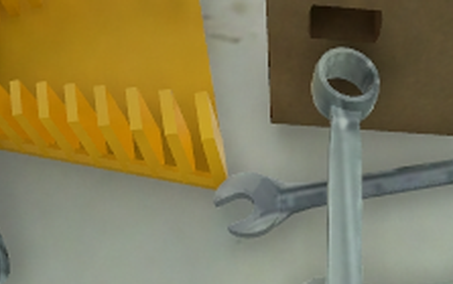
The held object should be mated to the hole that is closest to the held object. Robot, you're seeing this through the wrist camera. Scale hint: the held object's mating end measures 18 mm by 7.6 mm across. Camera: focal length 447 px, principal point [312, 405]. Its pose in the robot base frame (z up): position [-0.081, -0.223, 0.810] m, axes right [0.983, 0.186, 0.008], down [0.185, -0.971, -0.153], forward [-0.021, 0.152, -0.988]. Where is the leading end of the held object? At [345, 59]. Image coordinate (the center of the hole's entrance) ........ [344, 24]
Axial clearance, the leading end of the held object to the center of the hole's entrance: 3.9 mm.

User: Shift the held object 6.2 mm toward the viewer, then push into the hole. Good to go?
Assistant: No. Swing the held object's tail end 2° away from the viewer, pivoting on its leading end. Twist it 8° anticlockwise, as seen from its tail end. Then make that move, and guide it straight in.
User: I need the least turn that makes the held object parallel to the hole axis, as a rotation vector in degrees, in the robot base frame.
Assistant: [2, 0, 0]
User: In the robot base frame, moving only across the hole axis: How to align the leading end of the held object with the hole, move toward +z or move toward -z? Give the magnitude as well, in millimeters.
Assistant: +z, 6.1 mm
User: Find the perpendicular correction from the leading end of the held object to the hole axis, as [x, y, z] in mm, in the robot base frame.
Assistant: [-0.7, -0.1, 6.1]
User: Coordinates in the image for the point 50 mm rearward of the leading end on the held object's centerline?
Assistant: [344, 223]
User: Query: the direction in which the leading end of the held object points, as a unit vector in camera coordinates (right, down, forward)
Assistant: [0.02, -0.98, 0.20]
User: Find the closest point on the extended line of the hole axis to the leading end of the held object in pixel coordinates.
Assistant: [344, 37]
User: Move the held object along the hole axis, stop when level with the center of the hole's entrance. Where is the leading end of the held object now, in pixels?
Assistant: [345, 47]
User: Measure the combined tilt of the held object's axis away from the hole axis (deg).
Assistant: 2°
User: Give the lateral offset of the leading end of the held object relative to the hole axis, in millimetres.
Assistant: 6.2 mm
